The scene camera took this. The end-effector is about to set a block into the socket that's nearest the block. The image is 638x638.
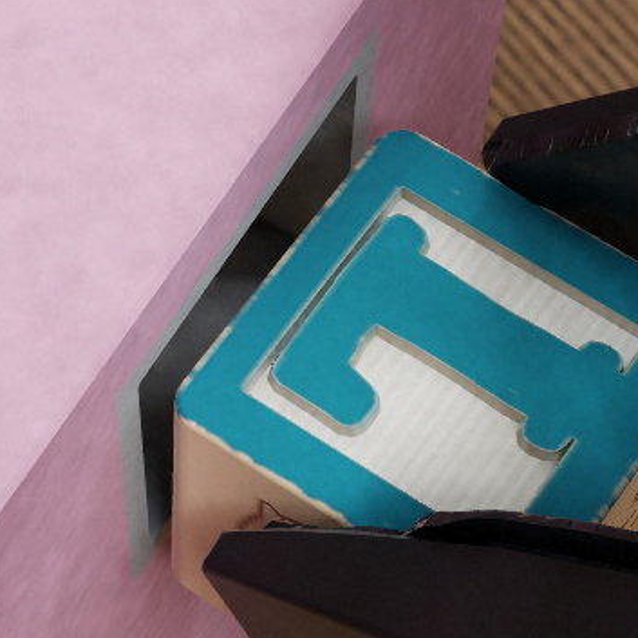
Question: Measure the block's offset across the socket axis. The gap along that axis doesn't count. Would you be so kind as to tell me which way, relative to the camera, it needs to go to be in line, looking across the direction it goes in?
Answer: Away from the camera
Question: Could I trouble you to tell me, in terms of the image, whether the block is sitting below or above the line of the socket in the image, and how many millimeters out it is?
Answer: Below, 1.5 mm
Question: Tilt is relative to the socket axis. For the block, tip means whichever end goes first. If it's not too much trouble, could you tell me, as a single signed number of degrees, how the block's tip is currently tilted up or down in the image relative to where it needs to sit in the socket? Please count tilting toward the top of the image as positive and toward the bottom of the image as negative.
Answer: +3°
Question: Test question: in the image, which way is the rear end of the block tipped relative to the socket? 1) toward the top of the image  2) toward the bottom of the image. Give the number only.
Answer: 2
